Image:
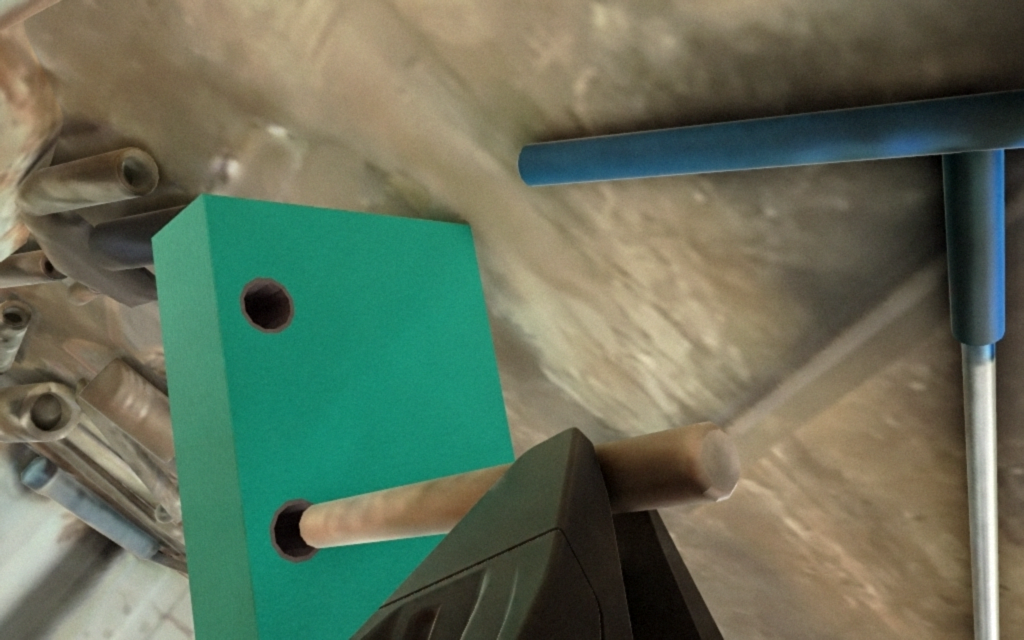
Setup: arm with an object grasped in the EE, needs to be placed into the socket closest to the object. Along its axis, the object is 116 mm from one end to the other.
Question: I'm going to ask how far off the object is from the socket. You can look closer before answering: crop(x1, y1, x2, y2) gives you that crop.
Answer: crop(170, 360, 450, 640)
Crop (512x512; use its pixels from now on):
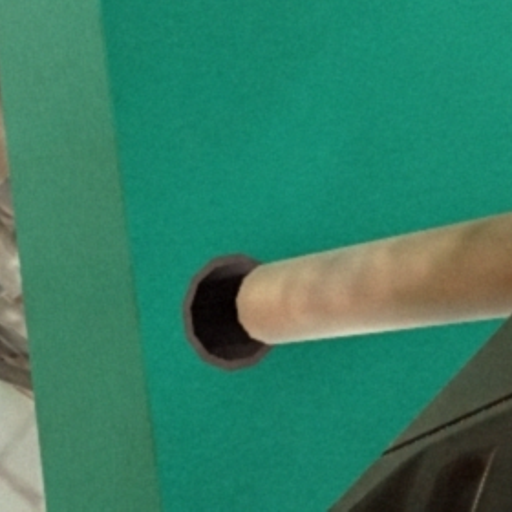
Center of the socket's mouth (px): (234, 311)
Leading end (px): (269, 303)
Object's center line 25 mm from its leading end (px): (364, 287)
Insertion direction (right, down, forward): [-0.69, 0.27, 0.68]
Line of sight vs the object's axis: 25.0°
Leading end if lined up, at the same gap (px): (323, 295)
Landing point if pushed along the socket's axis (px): (182, 319)

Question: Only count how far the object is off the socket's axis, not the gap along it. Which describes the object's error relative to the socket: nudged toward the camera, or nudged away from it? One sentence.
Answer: It's nudged toward the camera.

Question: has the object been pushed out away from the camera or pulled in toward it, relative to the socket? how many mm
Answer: pulled in toward the camera, 8 mm

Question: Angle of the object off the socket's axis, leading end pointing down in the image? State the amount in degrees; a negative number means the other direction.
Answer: -0.4

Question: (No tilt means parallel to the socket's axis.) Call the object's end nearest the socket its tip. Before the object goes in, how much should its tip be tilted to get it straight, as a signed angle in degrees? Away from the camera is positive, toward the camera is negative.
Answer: -5.8°

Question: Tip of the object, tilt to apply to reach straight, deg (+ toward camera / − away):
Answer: 5.8°
